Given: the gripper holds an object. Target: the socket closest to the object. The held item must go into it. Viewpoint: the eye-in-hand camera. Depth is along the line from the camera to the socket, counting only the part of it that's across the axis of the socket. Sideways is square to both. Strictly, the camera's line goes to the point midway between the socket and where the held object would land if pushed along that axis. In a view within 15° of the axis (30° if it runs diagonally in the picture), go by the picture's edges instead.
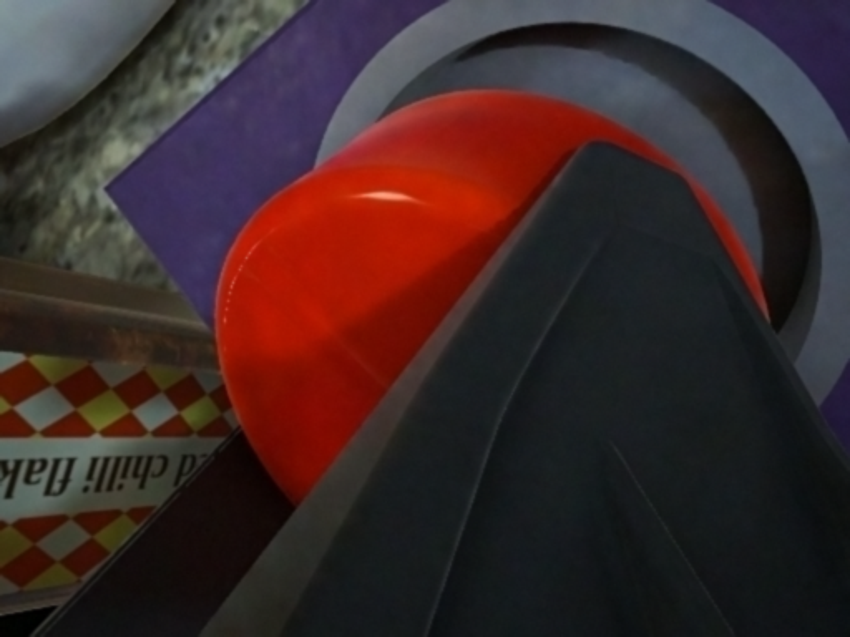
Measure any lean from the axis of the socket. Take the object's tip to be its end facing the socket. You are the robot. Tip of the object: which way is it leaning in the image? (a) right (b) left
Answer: a
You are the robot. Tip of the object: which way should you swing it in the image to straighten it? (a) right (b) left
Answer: b
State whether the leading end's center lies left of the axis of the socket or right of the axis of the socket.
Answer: left
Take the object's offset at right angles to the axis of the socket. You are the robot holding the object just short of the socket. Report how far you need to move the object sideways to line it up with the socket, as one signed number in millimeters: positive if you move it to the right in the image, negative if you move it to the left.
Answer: +1.5 mm
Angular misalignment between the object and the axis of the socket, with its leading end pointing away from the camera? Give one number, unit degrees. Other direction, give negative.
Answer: -12
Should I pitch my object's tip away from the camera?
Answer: Yes.
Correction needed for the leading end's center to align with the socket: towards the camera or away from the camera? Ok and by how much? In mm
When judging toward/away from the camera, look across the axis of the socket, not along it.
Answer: towards, 5.9 mm
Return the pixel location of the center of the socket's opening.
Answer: (558, 273)
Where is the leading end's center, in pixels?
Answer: (514, 327)
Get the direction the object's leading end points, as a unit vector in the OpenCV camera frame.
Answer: [0.47, -0.50, 0.73]
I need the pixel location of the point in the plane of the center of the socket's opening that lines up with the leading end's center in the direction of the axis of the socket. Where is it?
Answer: (526, 306)
